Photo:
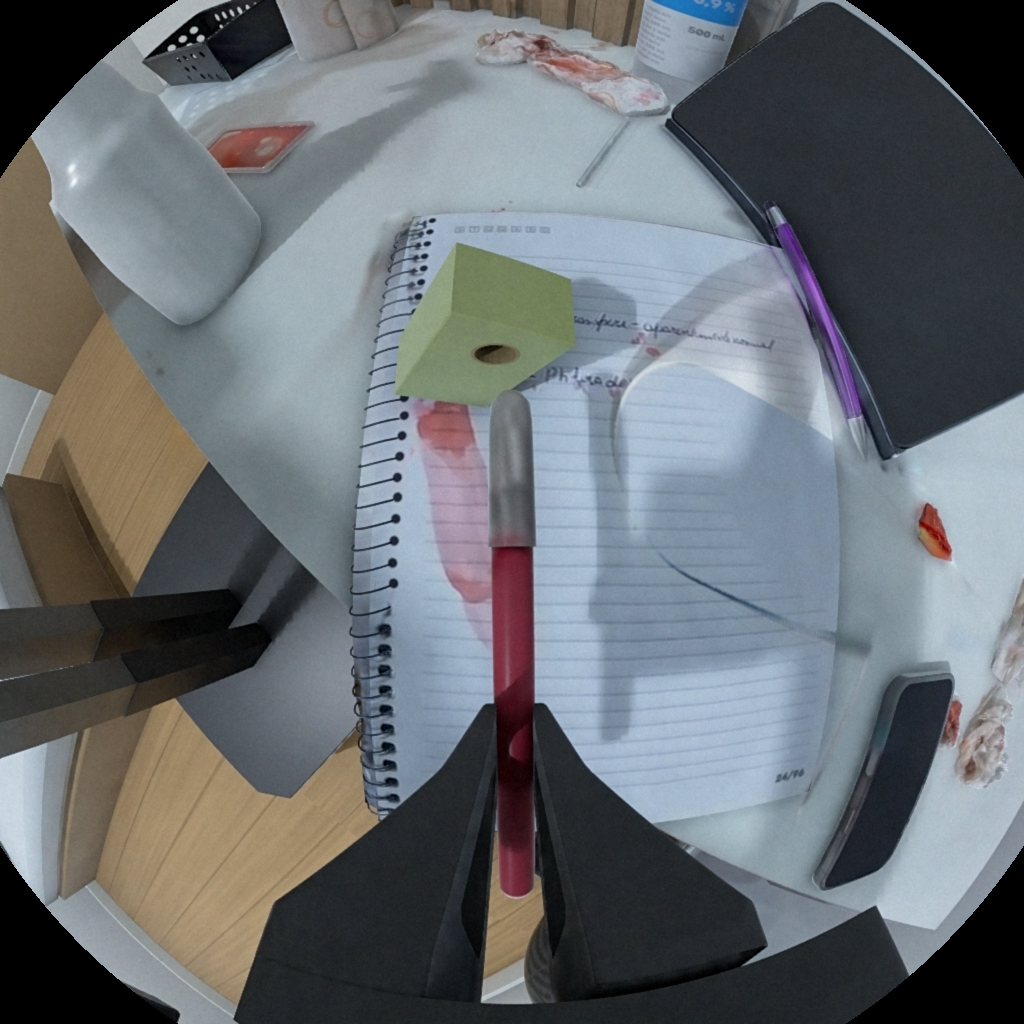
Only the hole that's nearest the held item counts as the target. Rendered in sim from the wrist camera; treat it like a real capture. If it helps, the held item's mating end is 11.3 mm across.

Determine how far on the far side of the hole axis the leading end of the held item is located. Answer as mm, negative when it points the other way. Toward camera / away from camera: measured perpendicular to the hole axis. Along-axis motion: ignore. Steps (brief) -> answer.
Leading end at (510, 392), hole at (495, 354)
Gap along the axis ≈ 13.9 mm
Pushed straight in, it lands at (510, 346)
Its miss has a component of 8.7 px to the near side
Scale that way ≈ 1.6 px/mm
Offset = 8.7 / 1.6 = 5.4 mm
Answer: -5.4

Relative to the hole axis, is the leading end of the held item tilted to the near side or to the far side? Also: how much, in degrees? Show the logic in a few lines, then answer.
If it were straight, the held item would be seen about 68° from end-on
It's seen about 66° from end-on
Its back end leans 68 - 66 = 2° to the near side, so its leading end points to the far side
Answer: far side, 2°

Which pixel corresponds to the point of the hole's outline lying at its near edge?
(495, 344)

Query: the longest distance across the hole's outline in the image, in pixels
43 px

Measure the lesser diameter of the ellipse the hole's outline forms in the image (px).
19 px

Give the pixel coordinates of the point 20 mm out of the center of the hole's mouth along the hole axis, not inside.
(494, 419)

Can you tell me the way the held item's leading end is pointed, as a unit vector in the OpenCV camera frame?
[-0.01, -0.99, 0.13]

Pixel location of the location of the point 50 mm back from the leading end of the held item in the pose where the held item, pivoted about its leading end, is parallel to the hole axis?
(509, 585)

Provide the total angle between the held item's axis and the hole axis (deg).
2°
